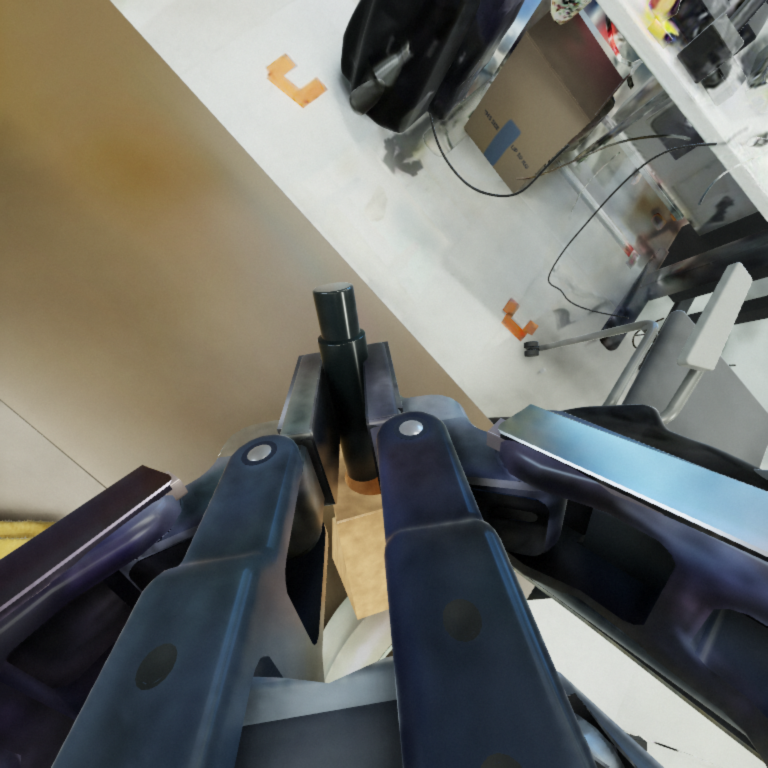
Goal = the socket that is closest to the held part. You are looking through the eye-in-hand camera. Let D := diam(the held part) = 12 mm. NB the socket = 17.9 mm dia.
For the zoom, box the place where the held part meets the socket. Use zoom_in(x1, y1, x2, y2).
zoom_in(260, 300, 470, 510)
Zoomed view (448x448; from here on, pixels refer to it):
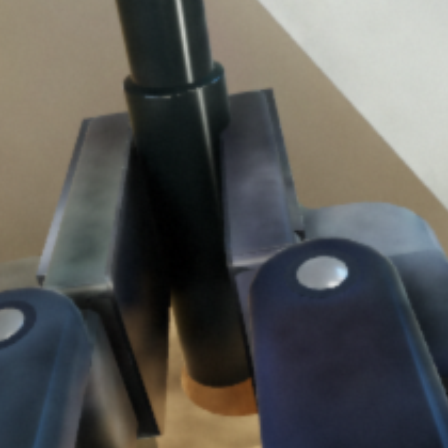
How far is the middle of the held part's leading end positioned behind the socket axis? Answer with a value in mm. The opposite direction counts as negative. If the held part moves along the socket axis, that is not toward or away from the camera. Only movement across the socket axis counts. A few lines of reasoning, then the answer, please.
Leading end at [224, 358], socket at [242, 368]
Gap along the axis ≈ 0.9 mm
Pushed straight in, it lands at [225, 363]
Its miss has a component of 8.3 px away from the viewer
Scale that way ≈ 4.78 px/mm
Offset = 8.3 / 4.78 = 1.7 mm
Final answer: 1.7
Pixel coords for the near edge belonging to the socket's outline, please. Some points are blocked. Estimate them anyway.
[249, 415]
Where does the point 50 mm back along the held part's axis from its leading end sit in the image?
[165, 28]
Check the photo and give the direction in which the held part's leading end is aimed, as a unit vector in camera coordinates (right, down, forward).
[0.11, 0.86, 0.49]
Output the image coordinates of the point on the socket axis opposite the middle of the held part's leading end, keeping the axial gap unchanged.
[241, 364]
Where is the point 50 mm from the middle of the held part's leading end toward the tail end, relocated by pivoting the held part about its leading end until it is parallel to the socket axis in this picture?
[177, 25]
